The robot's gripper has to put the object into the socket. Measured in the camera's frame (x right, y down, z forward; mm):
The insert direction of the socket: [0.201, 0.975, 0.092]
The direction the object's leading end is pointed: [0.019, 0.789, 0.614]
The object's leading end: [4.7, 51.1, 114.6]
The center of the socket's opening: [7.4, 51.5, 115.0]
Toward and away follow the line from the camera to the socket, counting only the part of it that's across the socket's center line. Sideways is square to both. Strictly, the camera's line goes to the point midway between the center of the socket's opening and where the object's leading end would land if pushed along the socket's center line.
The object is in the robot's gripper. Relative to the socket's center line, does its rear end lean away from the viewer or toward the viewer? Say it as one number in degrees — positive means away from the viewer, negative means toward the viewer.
-33

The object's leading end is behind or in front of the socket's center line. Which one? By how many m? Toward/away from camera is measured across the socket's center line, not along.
0.0002 m in front

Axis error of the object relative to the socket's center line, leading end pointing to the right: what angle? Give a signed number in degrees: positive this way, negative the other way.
-7

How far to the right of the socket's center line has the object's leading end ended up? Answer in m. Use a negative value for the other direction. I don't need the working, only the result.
-0.0025
